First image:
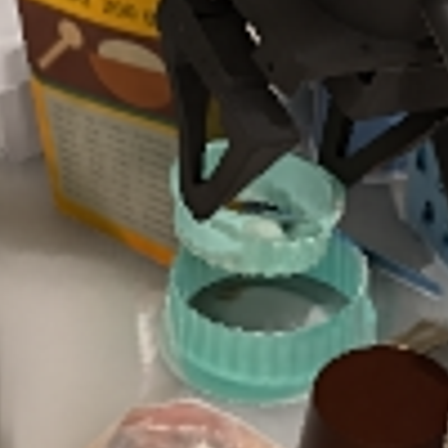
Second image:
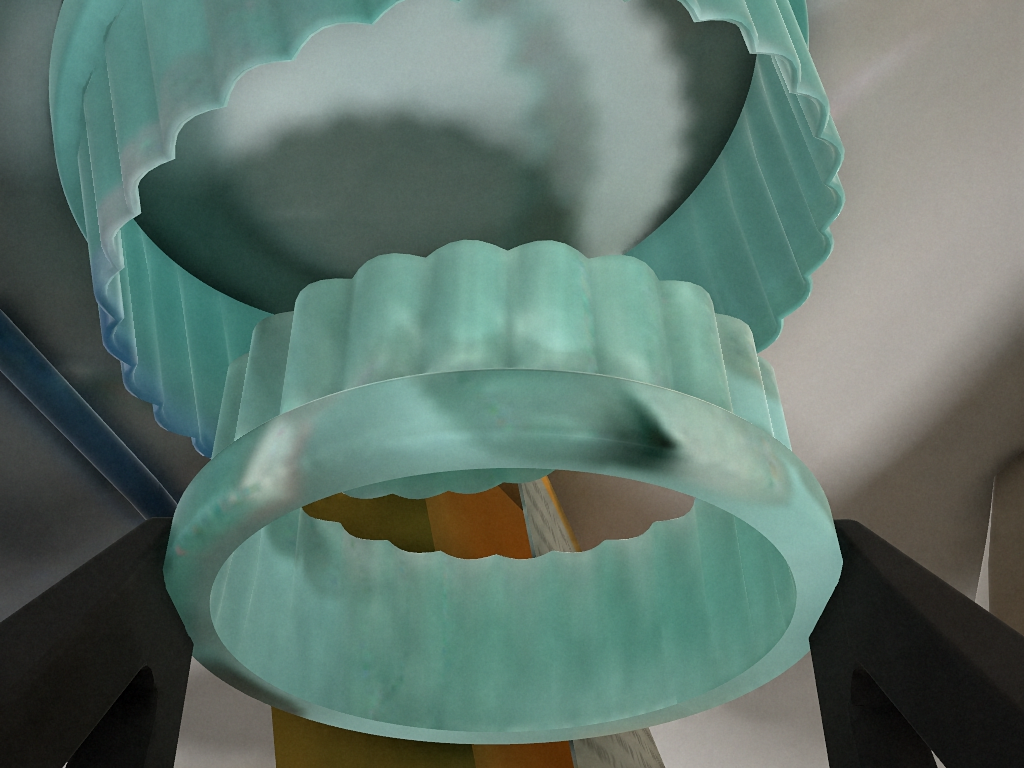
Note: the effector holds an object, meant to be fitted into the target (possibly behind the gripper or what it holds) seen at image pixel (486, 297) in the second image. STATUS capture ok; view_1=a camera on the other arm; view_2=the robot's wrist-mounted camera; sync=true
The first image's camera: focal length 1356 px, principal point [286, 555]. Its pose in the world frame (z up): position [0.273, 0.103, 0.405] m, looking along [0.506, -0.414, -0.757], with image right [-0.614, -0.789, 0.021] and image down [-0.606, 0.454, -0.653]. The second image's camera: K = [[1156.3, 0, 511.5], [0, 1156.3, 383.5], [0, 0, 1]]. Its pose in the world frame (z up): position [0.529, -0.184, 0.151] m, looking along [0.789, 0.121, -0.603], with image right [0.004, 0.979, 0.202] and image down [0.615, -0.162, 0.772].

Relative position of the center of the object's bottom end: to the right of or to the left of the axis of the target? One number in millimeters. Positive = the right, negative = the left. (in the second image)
-2.1
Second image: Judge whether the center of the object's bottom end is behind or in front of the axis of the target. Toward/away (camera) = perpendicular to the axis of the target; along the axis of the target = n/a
behind
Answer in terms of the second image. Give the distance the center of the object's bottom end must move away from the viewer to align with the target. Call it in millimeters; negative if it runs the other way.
-12.1
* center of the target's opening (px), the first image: [268, 270]
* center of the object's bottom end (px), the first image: [250, 235]
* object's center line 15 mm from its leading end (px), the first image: [256, 202]
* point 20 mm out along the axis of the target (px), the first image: [268, 228]
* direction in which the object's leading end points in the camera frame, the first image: [-0.16, 0.74, 0.66]
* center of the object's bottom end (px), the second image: [500, 429]
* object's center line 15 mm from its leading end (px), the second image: [502, 546]
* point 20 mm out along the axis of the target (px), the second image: [524, 442]
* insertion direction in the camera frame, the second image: [-0.20, -0.77, 0.60]
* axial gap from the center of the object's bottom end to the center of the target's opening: 9.3 mm
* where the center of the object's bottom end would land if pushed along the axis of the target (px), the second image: [485, 367]
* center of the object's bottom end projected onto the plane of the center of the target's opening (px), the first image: [250, 254]
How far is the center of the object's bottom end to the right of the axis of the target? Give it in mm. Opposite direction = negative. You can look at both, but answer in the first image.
-7.2
